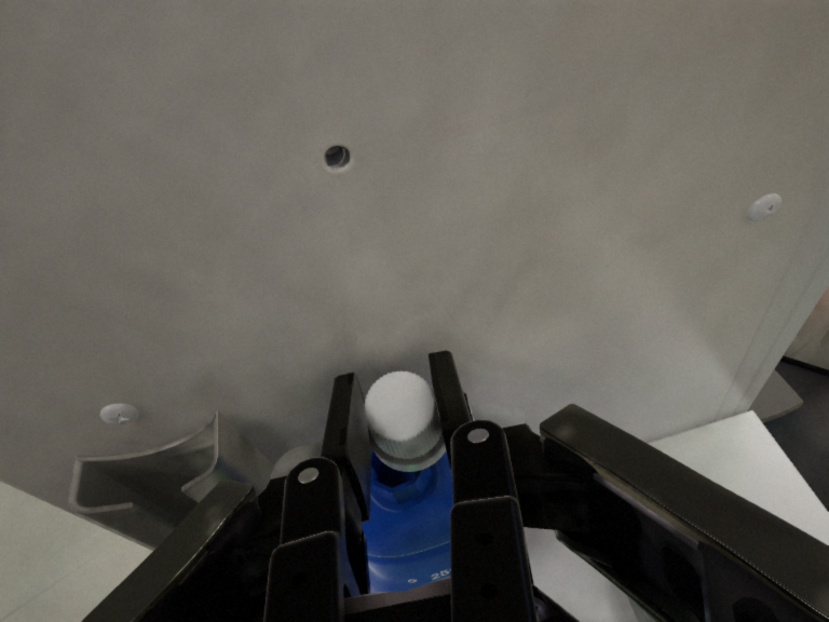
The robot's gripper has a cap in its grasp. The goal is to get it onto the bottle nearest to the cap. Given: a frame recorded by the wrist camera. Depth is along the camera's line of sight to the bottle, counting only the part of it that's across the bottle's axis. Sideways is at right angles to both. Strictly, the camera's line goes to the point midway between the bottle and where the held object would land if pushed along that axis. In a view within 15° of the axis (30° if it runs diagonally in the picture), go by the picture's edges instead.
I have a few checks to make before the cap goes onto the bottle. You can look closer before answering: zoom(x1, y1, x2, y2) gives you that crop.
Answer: zoom(350, 320, 520, 490)
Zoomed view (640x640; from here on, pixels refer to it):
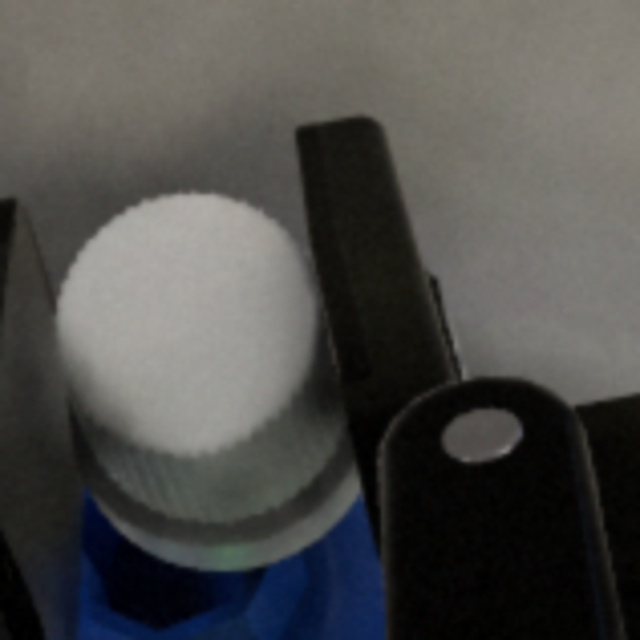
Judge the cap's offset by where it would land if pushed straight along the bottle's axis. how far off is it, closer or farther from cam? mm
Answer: farther, 1 mm
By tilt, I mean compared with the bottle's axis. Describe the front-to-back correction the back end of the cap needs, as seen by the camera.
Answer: Leaning away from the camera
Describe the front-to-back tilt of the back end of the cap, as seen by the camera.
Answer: Leaning toward the camera
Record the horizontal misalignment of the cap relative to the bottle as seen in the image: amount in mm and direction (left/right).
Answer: 8 mm right
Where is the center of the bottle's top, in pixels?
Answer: (168, 530)
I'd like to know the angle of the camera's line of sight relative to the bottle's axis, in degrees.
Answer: 26
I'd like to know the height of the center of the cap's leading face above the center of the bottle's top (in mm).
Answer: 11
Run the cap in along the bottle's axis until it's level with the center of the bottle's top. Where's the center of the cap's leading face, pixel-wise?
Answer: (252, 470)
